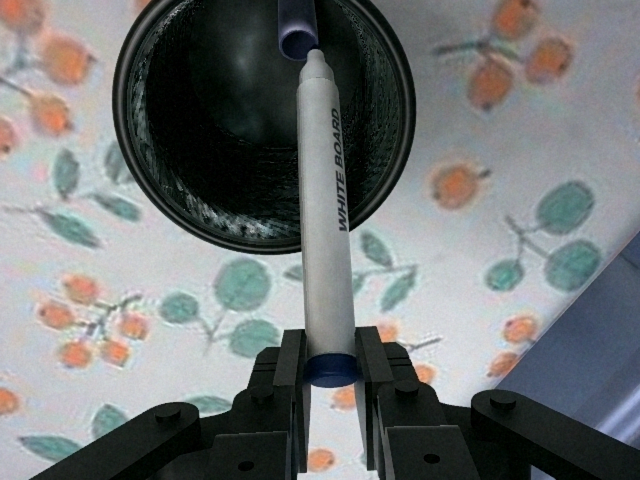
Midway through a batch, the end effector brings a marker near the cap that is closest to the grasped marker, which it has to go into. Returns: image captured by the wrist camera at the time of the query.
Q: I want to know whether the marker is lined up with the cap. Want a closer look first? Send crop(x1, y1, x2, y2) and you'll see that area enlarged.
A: crop(270, 0, 380, 110)
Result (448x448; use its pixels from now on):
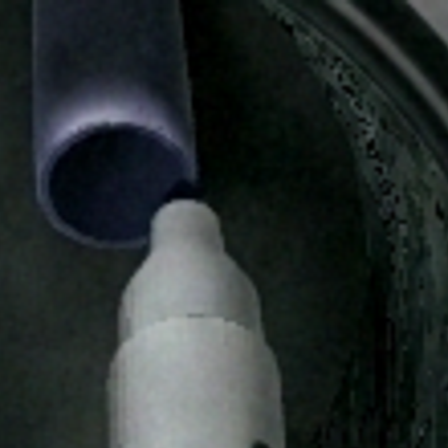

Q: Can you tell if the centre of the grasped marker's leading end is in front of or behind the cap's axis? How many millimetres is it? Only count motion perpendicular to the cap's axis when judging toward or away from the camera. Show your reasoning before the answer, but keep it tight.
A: Leading end at (182, 185), cap at (117, 187)
Gap along the axis ≈ 3.8 mm
Pushed straight in, it lands at (180, 158)
Its miss has a component of 24.4 px toward the viewer
Scale that way ≈ 8.32 px/mm
Offset = 24.4 / 8.32 = 2.9 mm
Final answer: 2.9 mm in front

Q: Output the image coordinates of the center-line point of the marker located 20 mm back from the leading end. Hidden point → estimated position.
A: (190, 332)

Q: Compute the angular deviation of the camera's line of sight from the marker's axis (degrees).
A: 39

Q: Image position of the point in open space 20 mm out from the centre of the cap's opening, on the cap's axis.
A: (126, 335)

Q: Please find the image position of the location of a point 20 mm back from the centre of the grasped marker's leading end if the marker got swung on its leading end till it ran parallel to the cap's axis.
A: (195, 336)
